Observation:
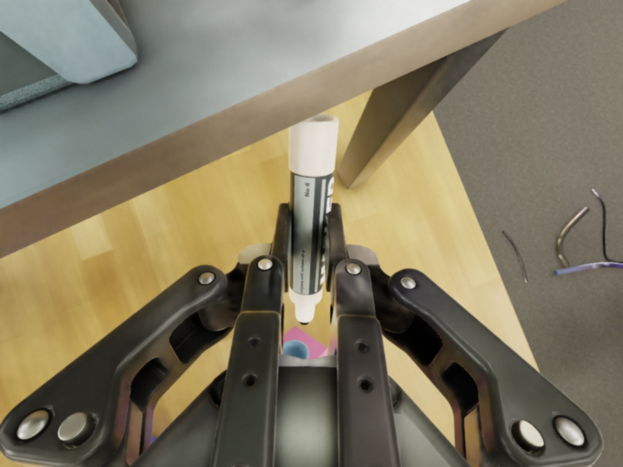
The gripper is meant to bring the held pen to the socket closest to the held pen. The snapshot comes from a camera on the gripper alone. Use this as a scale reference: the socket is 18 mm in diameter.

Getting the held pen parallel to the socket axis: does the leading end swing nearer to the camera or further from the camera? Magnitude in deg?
Nearer, 4°

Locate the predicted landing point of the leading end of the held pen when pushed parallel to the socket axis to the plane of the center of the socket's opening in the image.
(303, 352)

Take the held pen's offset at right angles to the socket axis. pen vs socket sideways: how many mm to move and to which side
6.1 mm, left

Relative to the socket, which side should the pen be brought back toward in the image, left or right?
Left

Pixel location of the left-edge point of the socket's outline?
(279, 352)

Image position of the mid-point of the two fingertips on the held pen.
(308, 219)

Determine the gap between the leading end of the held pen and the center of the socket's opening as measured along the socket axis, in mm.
26.2 mm

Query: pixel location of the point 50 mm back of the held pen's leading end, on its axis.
(307, 254)

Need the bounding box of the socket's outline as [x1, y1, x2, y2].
[279, 341, 307, 365]

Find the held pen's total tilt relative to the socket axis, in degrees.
4°
